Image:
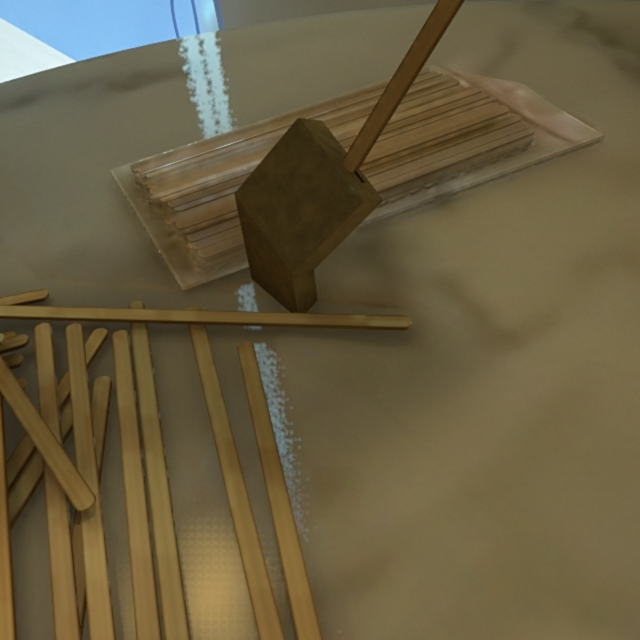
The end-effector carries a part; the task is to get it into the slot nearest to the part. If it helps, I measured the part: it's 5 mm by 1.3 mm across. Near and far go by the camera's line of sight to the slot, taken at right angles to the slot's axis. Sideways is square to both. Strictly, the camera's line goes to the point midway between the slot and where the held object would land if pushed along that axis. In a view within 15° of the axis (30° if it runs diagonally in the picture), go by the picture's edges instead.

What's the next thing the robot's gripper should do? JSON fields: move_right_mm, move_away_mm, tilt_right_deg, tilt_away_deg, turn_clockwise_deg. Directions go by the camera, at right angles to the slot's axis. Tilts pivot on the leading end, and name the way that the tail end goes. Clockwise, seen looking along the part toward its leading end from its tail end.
{"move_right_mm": 3.1, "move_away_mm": 4.9, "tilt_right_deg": 10, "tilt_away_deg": 8, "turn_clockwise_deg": 0}
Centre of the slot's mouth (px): (357, 175)
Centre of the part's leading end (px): (347, 169)
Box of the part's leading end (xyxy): [340, 163, 354, 175]
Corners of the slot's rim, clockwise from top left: (349, 167), (353, 167), (365, 182), (362, 182)
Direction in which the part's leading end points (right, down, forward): [-0.45, 0.63, 0.63]
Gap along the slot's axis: 0.11 cm
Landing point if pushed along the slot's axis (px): (345, 171)
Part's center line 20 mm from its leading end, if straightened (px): (398, 115)
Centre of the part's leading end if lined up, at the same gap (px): (360, 172)
